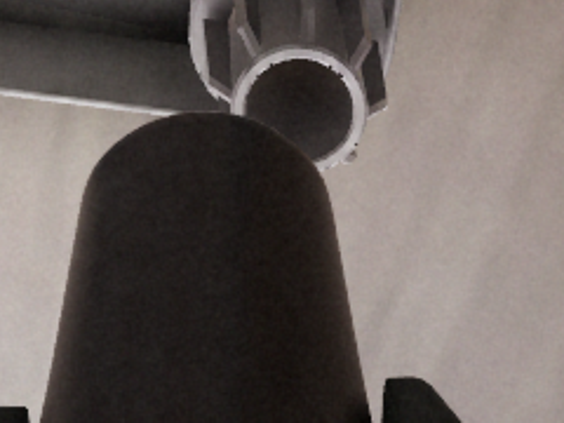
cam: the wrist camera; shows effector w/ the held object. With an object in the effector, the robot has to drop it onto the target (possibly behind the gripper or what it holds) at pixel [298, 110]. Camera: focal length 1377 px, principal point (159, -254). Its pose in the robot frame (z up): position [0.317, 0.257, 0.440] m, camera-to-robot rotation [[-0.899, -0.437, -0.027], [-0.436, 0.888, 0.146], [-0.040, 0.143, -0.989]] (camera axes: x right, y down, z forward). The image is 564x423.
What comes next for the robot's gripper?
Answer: Swing the object's back end 12.8 deg toward the viewer, pivoting on its leading end. Shift the object 9.5 mm to the right. Then push it straight on.
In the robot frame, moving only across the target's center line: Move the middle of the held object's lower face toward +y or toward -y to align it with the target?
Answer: -y
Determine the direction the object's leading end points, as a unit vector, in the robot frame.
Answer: [0.10, -0.20, -0.98]
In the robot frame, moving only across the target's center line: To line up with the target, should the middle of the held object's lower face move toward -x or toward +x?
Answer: -x
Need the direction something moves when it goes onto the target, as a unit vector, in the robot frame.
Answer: [0.00, 0.00, -1.00]
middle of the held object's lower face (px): (205, 207)
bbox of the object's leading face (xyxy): [82, 103, 330, 304]
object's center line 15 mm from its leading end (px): (205, 332)
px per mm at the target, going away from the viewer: 9.2
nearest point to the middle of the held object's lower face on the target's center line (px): (310, 194)
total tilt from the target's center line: 12.8 deg
